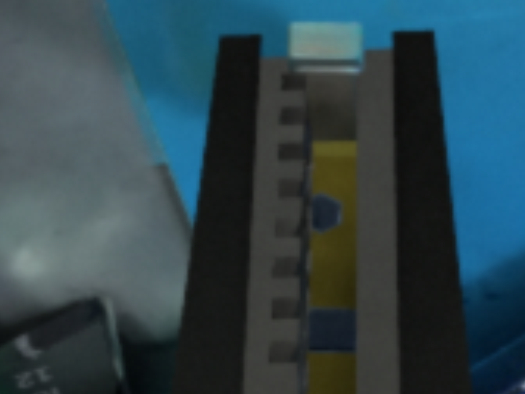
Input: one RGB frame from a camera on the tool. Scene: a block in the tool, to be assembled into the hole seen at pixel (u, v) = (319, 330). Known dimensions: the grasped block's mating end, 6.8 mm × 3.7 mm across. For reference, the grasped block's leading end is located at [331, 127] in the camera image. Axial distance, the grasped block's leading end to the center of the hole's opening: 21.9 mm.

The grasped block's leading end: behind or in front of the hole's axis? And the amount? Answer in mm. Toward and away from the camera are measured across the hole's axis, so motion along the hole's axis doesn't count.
8.4 mm behind

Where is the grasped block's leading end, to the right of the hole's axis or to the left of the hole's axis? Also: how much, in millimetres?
0.0 mm

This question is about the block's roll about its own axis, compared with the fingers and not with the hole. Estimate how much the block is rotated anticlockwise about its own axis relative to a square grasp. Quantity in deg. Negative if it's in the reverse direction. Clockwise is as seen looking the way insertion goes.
0

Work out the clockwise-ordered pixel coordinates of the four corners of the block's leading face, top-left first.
[295, 110], [367, 111], [367, 145], [294, 144]

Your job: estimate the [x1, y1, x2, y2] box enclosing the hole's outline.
[280, 309, 358, 351]

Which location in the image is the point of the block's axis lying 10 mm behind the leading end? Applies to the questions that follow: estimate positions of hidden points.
[333, 59]

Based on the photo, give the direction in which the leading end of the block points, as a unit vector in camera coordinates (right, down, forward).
[0.00, 0.57, 0.82]

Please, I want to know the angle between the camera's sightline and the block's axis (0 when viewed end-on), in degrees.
35

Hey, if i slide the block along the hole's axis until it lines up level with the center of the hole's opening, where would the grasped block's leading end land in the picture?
[324, 255]

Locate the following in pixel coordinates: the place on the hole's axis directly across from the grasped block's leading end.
[326, 207]
